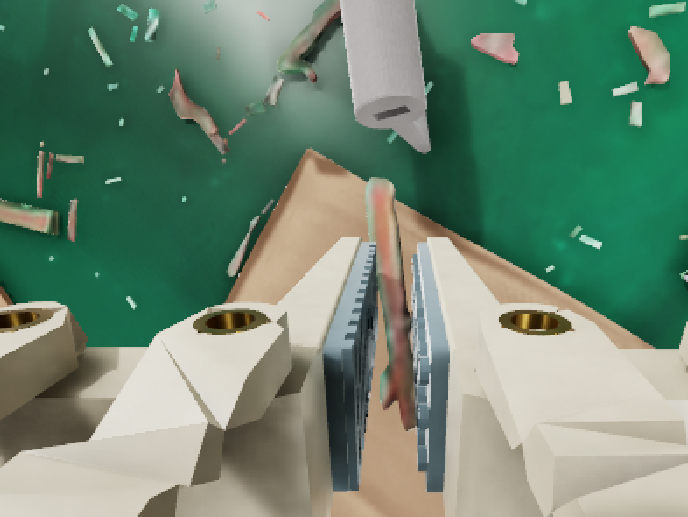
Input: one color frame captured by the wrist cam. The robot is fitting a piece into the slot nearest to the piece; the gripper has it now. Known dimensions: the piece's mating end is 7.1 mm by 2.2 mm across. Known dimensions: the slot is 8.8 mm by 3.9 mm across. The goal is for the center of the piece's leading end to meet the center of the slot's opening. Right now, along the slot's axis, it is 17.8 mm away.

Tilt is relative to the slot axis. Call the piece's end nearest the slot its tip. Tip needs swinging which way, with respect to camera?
Toward the camera.
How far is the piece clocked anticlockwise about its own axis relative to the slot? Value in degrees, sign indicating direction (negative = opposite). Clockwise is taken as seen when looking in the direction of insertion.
-9
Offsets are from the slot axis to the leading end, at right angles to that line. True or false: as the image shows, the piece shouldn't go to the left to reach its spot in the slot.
True
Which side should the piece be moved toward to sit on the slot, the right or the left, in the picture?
right
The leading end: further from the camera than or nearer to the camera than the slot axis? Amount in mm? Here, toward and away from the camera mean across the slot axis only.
9.0 mm nearer
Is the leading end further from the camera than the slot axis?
no
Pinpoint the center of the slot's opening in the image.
(391, 113)
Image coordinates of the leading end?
(377, 178)
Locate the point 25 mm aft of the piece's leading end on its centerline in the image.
(390, 280)
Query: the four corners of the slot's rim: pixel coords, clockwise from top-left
(371, 115), (405, 105), (410, 111), (377, 120)
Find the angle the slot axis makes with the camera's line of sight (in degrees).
67
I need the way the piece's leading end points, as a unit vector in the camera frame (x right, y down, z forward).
[-0.12, -0.97, 0.20]
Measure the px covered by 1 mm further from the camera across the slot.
1.8
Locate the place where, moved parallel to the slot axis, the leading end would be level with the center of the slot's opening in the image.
(367, 99)
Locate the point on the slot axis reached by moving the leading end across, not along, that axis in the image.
(400, 186)
